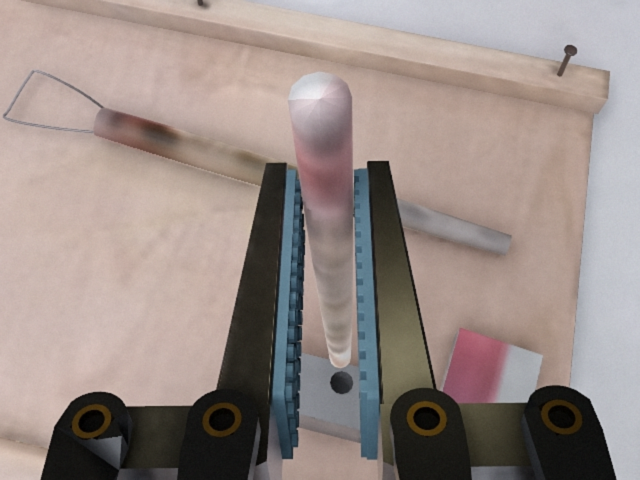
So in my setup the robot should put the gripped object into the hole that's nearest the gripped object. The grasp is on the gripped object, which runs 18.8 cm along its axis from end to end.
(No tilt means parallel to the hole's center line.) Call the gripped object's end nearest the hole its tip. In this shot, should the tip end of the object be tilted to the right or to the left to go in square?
It should be tilted to the left.
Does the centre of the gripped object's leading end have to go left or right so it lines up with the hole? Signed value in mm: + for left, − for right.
-2
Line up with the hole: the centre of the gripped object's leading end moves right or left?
right
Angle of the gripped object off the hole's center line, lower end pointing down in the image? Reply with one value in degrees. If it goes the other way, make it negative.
-1
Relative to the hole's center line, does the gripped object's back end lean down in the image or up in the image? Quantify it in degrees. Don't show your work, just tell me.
down, 1°
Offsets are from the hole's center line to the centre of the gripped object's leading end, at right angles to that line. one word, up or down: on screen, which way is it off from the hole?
up
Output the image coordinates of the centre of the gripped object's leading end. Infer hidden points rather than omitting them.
(340, 357)
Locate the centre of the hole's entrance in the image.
(341, 382)
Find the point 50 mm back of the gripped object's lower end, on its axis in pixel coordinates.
(337, 322)
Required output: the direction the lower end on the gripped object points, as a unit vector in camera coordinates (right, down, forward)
[0.04, 0.38, 0.92]
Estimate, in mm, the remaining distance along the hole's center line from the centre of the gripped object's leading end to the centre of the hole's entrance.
Can't tell exactly when looking along the axis: roughly 28 to 63 mm. A look from the side would help.
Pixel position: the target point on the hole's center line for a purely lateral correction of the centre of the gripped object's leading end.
(346, 362)
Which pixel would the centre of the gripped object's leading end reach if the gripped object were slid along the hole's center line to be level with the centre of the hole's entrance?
(336, 377)
